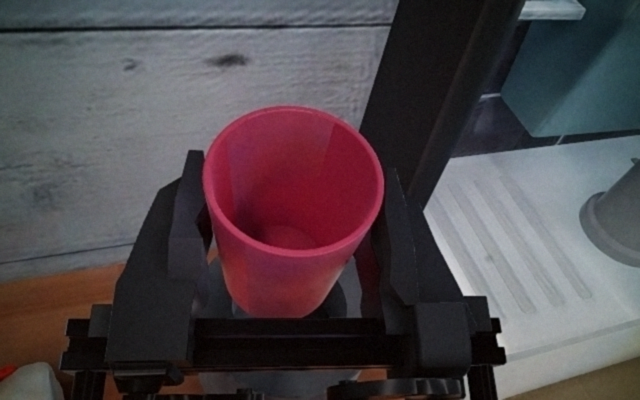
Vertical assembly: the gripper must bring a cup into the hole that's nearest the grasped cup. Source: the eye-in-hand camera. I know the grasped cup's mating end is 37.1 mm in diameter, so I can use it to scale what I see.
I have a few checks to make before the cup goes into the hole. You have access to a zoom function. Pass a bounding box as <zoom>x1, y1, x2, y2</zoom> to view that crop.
<zoom>130, 50, 480, 400</zoom>
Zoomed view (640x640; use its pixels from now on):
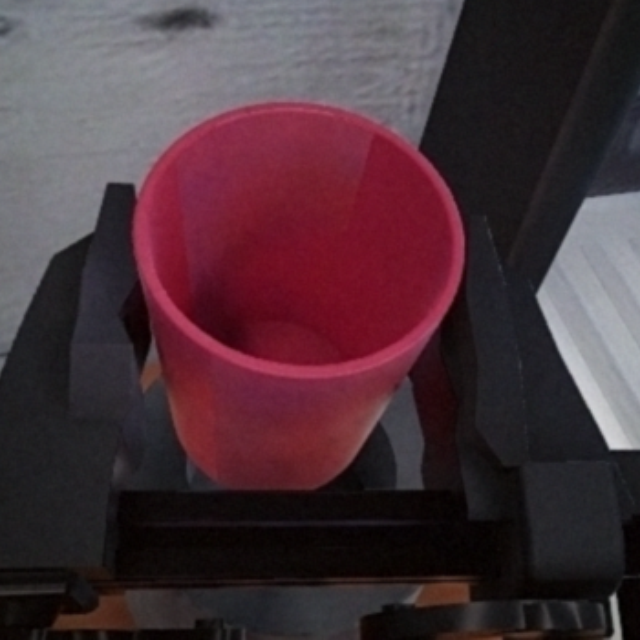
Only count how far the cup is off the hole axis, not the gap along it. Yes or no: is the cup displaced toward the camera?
Yes
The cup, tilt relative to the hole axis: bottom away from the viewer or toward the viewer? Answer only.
Away
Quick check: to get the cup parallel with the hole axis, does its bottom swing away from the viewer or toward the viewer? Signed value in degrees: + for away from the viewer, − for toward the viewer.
-8
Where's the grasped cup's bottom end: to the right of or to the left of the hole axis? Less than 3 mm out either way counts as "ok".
Left
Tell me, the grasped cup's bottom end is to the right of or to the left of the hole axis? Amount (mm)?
6 mm left
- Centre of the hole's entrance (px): (293, 463)
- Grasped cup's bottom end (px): (271, 404)
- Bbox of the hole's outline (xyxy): [186, 374, 396, 564]
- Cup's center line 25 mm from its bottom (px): (283, 337)
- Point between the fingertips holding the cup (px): (292, 234)
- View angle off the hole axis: 29 degrees
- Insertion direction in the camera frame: [-0.17, 0.63, 0.75]
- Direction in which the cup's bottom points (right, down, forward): [-0.14, 0.52, 0.84]
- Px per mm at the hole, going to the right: 5.1
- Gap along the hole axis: 25 mm
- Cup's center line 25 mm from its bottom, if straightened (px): (290, 318)
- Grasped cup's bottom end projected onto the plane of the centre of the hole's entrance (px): (257, 473)
